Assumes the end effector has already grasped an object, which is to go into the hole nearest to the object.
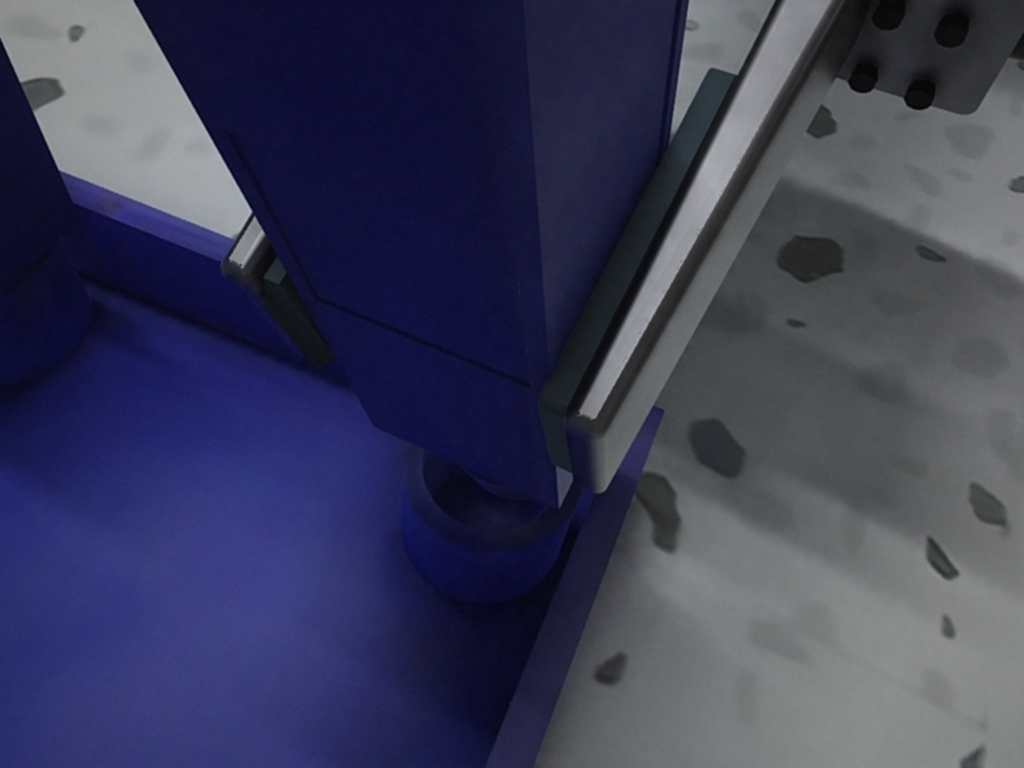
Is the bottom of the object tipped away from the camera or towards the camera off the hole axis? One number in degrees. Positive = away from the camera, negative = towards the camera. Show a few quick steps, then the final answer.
Bottom at [520, 444]
50 mm back along its center line: [495, 293]
If it were straight, that would be at [564, 246]
The difference has a component of 52.5 px towards the camera
At about 5.99 px/mm, that's 52.5 / 5.99 = 8.8 mm
Its top leans asin(8.8 / 50) = 10° that way, so its bottom points away from the camera
So: 10
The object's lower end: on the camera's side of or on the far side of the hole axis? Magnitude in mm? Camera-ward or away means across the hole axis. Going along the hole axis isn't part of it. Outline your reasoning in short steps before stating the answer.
Bottom at [520, 444], hole at [492, 465]
Gap along the axis ≈ 4.2 mm
Pushed straight in, it lands at [518, 456]
Its miss has a component of 13.6 px away from the camera
Scale that way ≈ 4.9 px/mm
Offset = 13.6 / 4.9 = 2.8 mm
So: Far side, 2.8 mm
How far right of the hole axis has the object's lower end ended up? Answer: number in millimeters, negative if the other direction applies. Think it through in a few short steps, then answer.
Bottom at [520, 444], hole at [492, 465]
Gap along the axis ≈ 4.2 mm
Pushed straight in, it lands at [518, 456]
Its miss has a component of 22.9 px right
Scale that way ≈ 5.61 px/mm
Offset = 22.9 / 5.61 = 4.1 mm
So: 4.1
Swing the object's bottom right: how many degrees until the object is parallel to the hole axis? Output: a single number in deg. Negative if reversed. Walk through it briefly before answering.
Bottom at [520, 444]
50 mm back along its center line: [495, 293]
If it were straight, that would be at [564, 246]
The difference has a component of 58.5 px left
At about 8.06 px/mm, that's 58.5 / 8.06 = 7.3 mm
Its top leans asin(7.3 / 50) = 8° that way, so its bottom points right
So: -8
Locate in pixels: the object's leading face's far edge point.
[529, 391]
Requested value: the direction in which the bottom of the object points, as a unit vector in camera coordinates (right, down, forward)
[0.07, 0.43, 0.90]
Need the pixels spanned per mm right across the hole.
5.6
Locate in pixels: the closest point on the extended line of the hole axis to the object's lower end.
[495, 453]
